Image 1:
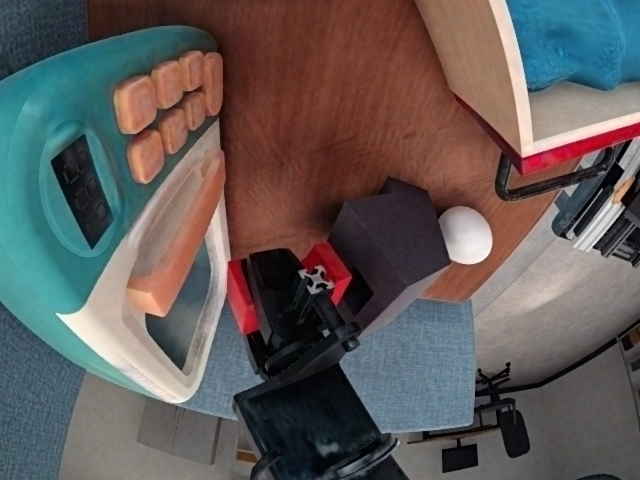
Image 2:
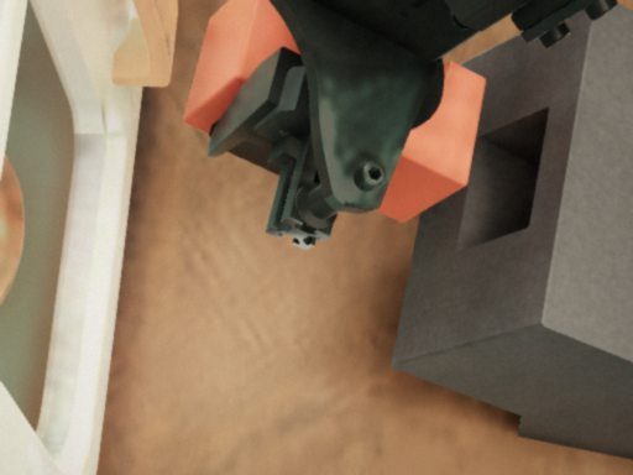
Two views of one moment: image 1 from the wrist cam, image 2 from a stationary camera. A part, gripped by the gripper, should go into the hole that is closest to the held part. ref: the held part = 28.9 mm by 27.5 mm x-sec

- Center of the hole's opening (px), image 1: (351, 287)
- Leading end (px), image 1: (332, 274)
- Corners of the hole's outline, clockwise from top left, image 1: (348, 255), (374, 294), (354, 316), (332, 281)
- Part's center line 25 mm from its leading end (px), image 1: (295, 284)
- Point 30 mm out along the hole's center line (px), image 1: (309, 303)
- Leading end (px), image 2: (445, 152)
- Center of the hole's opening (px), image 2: (501, 180)
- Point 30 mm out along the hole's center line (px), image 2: (394, 133)
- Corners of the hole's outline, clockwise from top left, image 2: (477, 137), (549, 106), (528, 227), (455, 252)
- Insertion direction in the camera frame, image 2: [0.84, 0.34, 0.42]
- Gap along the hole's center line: 10.6 mm
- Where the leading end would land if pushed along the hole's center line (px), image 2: (481, 168)
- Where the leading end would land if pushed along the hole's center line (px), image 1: (346, 269)

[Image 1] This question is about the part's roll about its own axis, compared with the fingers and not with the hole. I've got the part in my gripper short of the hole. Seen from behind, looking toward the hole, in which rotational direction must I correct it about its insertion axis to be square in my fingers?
Clockwise

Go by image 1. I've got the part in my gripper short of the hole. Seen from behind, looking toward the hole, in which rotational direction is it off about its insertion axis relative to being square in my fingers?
Counter-clockwise

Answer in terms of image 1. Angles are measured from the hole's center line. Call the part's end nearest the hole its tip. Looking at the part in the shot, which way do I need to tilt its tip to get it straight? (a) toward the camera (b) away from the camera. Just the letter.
a

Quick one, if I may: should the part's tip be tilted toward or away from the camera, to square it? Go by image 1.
Toward

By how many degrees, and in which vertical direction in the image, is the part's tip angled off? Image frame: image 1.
3° down

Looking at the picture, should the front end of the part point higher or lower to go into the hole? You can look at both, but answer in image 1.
higher

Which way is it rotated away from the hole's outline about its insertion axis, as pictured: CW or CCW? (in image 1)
CCW

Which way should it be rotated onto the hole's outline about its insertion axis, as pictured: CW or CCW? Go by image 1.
CW
